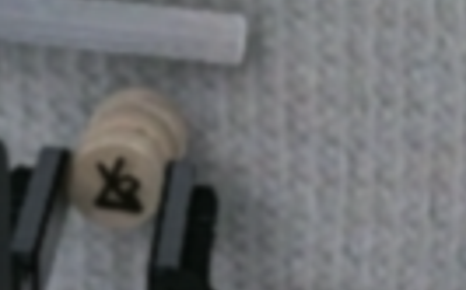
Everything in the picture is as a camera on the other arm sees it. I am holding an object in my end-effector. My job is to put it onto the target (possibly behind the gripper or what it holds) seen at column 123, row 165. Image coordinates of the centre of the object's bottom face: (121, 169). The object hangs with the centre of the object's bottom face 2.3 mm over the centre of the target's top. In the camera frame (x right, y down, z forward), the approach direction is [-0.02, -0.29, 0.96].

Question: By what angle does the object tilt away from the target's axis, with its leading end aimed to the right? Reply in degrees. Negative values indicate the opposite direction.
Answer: -4.9
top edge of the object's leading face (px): (117, 125)
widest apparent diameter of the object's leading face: 97 px
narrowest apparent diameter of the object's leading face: 87 px
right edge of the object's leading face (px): (169, 167)
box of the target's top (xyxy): [77, 121, 169, 207]
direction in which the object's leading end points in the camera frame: [-0.11, -0.31, 0.94]
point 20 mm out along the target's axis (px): (105, 195)
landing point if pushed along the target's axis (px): (123, 166)
